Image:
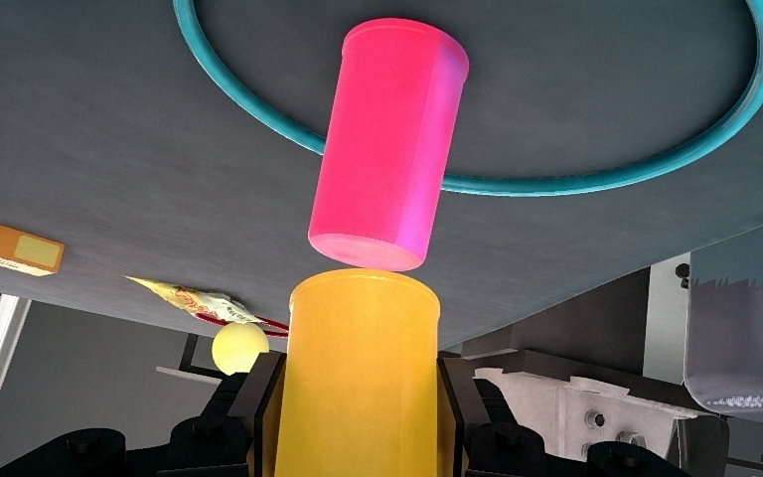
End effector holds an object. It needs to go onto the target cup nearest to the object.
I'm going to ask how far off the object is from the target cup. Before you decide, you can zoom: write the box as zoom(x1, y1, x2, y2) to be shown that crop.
zoom(210, 97, 590, 477)
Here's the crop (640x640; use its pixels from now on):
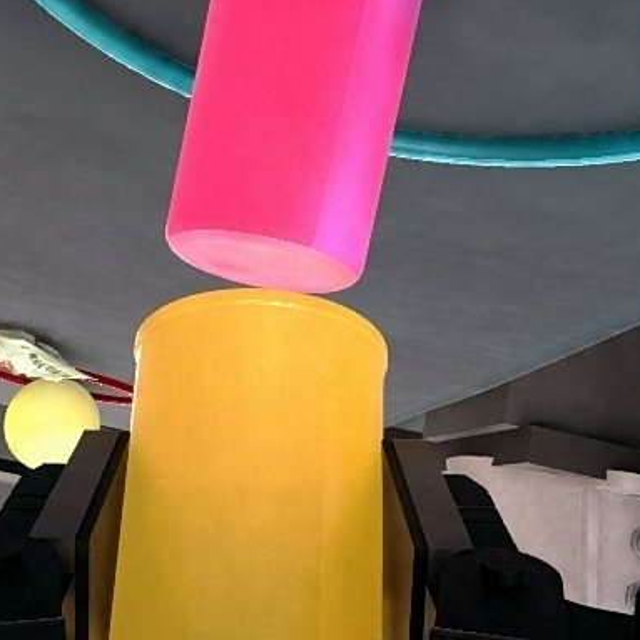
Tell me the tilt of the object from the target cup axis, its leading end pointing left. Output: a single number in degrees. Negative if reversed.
7
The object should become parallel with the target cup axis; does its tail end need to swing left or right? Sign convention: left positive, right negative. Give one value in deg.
7
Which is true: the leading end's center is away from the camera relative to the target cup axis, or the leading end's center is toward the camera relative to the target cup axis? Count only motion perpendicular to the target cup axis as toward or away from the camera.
away
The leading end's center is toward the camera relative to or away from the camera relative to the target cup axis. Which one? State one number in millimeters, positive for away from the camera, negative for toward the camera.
11.5
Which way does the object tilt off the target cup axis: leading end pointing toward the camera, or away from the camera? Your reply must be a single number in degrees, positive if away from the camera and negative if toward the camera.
18
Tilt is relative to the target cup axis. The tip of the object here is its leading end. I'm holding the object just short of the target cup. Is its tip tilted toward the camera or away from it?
Away from the camera.
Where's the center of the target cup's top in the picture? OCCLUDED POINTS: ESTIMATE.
(261, 267)
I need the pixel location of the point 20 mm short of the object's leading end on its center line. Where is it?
(254, 481)
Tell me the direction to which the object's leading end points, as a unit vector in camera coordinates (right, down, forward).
[0.04, -0.83, 0.55]
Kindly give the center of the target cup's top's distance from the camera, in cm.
15.2 cm
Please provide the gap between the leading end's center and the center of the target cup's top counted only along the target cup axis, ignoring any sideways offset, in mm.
9.7 mm
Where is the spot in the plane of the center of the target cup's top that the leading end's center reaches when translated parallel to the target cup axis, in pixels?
(274, 289)
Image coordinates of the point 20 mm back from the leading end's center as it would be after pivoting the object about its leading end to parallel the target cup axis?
(234, 488)
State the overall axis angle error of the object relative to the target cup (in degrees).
19°
